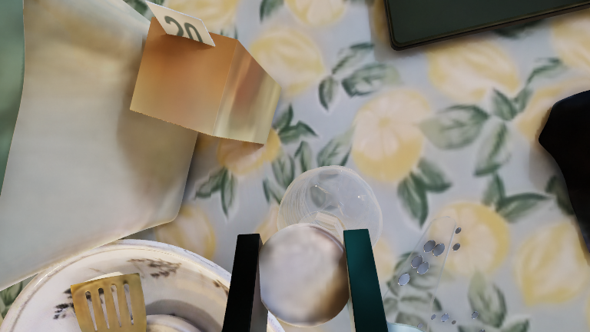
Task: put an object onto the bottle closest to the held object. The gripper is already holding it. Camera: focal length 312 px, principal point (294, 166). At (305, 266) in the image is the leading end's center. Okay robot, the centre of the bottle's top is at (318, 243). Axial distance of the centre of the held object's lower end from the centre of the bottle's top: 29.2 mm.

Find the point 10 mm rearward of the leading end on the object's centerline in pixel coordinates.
(303, 273)
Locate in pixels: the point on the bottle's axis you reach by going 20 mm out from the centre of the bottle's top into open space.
(313, 259)
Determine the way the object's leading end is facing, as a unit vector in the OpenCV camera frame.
[0.09, 0.12, 0.99]
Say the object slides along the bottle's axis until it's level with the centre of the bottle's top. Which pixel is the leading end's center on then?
(314, 242)
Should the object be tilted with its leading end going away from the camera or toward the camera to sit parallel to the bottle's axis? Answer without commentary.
Toward
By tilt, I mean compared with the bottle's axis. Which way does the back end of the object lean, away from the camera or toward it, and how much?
Toward the camera, 9 degrees.
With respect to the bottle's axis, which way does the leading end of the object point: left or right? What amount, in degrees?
Left, 1°
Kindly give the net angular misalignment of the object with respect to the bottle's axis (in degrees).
10°
